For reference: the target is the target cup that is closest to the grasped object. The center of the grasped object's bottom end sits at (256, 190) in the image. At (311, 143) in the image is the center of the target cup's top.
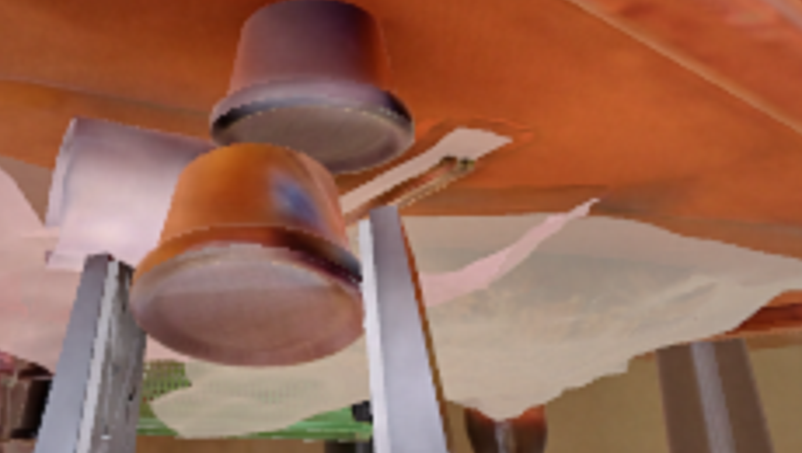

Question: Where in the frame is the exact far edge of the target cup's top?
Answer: (308, 177)
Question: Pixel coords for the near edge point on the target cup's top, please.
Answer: (315, 99)
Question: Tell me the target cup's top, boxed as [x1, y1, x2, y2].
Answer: [210, 100, 414, 177]
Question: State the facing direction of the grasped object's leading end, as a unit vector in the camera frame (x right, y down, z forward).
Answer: [0.03, -0.72, 0.69]
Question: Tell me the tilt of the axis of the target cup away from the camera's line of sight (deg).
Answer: 68
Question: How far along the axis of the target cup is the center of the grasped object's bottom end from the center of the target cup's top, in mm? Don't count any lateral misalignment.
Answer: 12.2 mm
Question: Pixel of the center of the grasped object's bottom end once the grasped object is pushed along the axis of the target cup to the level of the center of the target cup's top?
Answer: (258, 130)
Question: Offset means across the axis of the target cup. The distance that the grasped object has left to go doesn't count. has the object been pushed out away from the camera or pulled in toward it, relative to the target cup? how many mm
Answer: pulled in toward the camera, 5.9 mm
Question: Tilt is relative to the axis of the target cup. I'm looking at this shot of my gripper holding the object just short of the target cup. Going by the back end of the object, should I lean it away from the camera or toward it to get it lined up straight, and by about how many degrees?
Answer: Away from the camera, 17°
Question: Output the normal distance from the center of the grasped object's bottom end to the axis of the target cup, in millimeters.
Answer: 12.1
